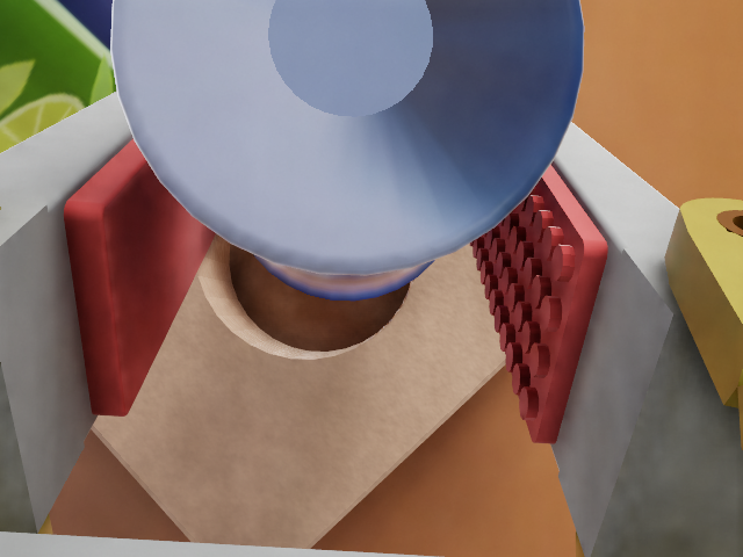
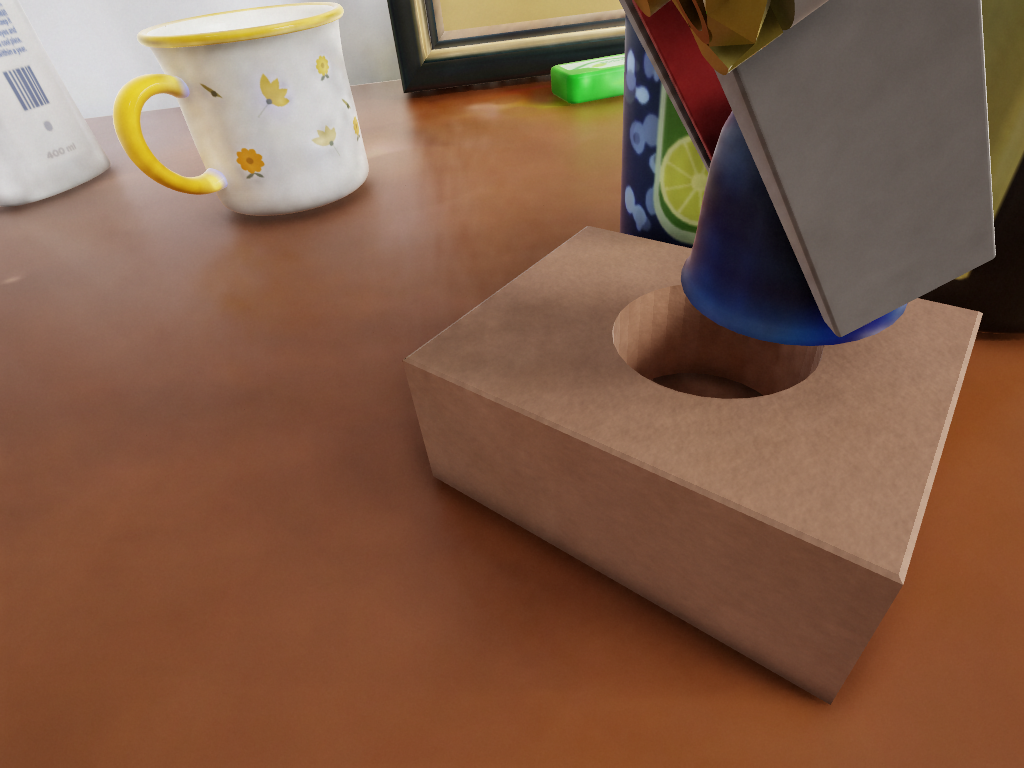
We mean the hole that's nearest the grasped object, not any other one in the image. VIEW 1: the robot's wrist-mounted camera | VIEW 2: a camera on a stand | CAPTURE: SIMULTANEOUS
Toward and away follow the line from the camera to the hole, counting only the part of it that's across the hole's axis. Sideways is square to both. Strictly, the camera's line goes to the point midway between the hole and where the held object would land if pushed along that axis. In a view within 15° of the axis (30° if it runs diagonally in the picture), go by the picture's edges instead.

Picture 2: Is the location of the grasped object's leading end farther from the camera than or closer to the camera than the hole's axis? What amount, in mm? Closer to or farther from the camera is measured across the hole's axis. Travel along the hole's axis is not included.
3.0 mm closer
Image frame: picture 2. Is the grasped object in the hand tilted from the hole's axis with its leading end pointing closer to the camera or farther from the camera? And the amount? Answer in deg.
5 degrees farther
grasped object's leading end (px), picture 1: (346, 184)
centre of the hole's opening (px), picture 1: (306, 246)
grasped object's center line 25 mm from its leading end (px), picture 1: (347, 158)
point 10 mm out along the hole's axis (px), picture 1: (300, 241)
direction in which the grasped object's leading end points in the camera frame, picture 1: [-0.04, 0.01, 1.00]
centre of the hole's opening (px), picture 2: (713, 333)
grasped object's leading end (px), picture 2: (788, 278)
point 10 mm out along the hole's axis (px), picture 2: (718, 296)
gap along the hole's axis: 17.6 mm
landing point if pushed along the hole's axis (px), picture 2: (771, 349)
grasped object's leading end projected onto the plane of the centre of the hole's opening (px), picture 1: (352, 201)
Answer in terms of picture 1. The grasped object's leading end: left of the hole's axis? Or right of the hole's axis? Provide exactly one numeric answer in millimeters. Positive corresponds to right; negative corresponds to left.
9.4
